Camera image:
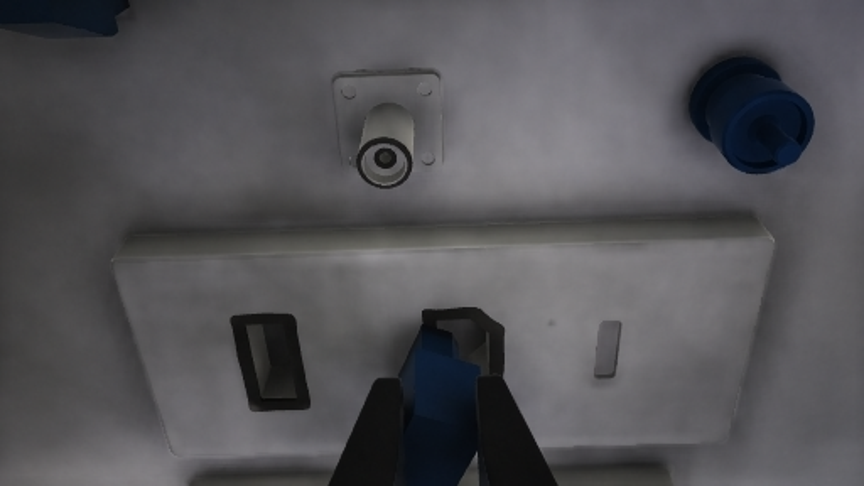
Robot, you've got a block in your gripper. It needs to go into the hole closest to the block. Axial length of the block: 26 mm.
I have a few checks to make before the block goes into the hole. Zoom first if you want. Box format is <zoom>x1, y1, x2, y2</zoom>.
<zoom>240, 216, 510, 486</zoom>
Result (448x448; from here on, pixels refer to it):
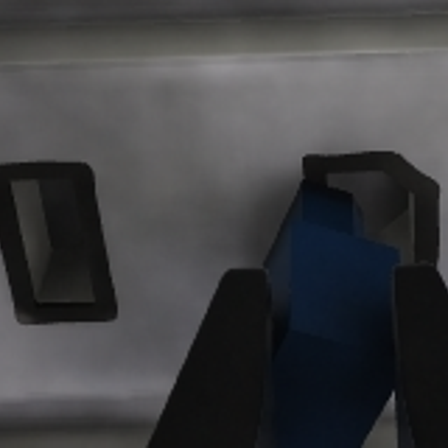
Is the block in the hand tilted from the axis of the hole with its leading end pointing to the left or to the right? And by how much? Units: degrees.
0.5 degrees left
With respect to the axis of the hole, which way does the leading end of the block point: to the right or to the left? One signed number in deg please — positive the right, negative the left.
-0.5
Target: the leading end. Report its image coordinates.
[310, 242]
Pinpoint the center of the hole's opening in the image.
[371, 235]
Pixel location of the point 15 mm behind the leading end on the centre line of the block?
[310, 337]
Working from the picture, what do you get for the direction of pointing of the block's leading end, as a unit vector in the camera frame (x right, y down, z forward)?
[-0.01, -0.52, 0.86]
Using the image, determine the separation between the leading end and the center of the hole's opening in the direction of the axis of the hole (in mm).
1
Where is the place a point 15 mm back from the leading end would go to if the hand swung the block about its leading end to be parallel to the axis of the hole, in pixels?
[309, 337]
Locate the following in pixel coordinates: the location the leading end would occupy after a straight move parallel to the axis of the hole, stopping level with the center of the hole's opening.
[310, 237]
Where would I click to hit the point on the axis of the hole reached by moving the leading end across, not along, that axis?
[371, 240]
